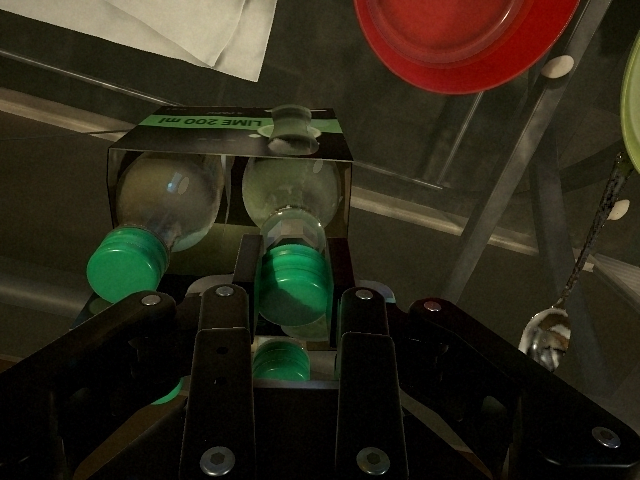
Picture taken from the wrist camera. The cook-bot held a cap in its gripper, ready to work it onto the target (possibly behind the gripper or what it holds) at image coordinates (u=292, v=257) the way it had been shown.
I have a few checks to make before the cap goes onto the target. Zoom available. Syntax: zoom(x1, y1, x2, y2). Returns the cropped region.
zoom(230, 210, 340, 320)
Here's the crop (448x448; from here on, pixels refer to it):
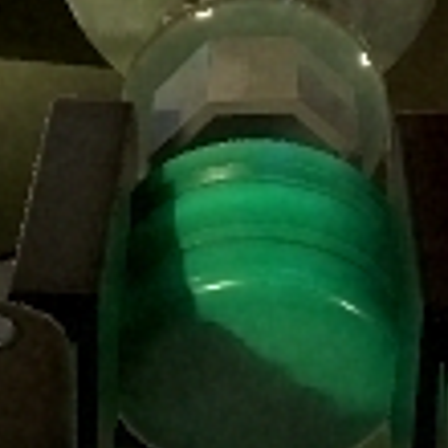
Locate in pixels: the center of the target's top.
(256, 194)
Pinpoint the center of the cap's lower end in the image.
(256, 243)
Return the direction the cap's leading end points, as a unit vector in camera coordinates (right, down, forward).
[-0.04, -0.67, 0.74]
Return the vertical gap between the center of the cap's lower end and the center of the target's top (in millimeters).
5.4 mm
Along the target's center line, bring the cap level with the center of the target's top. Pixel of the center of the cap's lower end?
(256, 213)
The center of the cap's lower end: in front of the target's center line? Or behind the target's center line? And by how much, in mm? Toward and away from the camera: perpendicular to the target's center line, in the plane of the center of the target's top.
Behind, 1.9 mm
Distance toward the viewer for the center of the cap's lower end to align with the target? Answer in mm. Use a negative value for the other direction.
1.9
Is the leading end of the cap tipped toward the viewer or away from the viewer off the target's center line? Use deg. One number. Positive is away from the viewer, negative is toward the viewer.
-15
